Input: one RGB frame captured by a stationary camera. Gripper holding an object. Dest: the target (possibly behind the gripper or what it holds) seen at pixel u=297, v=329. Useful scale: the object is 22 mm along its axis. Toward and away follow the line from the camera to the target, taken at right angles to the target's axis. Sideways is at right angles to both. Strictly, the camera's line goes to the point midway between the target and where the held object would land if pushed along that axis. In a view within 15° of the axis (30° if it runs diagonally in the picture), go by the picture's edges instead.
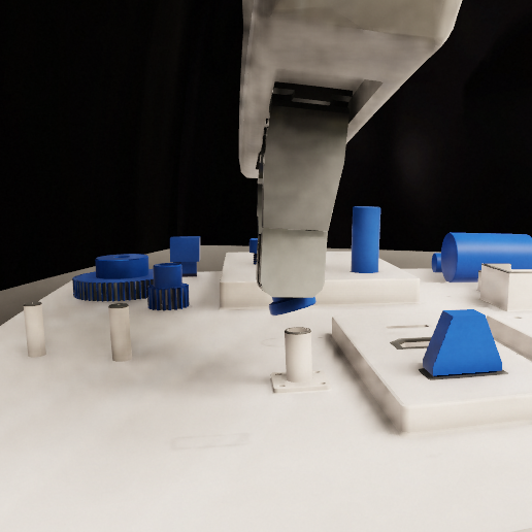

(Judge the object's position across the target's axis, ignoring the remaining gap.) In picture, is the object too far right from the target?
No

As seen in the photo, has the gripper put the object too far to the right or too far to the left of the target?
It has put it too far to the left.

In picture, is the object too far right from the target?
No

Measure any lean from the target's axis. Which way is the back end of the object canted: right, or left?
It's canted left.

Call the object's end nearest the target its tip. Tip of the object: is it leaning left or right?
Right.
